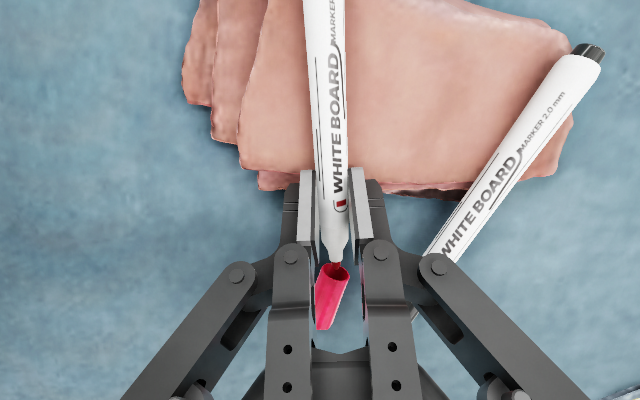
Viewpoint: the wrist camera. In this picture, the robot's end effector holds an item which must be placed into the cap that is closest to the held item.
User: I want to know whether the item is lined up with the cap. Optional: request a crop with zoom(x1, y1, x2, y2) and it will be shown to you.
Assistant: zoom(300, 220, 400, 320)
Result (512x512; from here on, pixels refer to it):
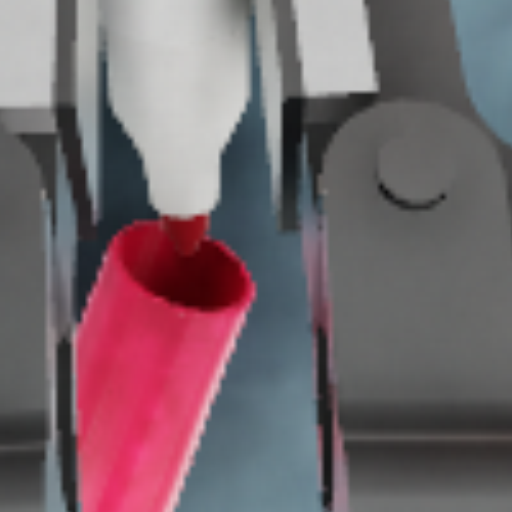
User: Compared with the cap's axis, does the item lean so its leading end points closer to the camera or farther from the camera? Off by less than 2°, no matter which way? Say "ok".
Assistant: farther
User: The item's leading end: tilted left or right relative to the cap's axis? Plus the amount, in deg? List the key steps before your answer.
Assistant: Leading end at [186, 250]
20 mm back along its center line: [177, 69]
If it were straight, that would be at [254, 76]
The difference has a component of 73.4 px left
At about 10.88 px/mm, that's 73.4 / 10.88 = 6.7 mm
Its tail end leans asin(6.7 / 20) = 20° that way, so its leading end points right
Answer: 20° right
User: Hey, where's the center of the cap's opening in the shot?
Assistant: [183, 266]
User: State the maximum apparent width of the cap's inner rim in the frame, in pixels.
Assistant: 135
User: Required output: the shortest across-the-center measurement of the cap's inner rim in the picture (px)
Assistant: 73
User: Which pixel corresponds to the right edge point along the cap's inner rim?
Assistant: [245, 292]
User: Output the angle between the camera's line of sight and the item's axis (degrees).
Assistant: 55
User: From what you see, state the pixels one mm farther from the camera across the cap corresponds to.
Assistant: 5.6
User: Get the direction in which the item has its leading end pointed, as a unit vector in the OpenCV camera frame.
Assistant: [0.06, 0.92, 0.38]
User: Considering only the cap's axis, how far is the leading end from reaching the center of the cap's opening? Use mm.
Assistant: 1.7 mm
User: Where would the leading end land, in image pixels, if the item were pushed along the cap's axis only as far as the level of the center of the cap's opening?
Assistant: [181, 264]
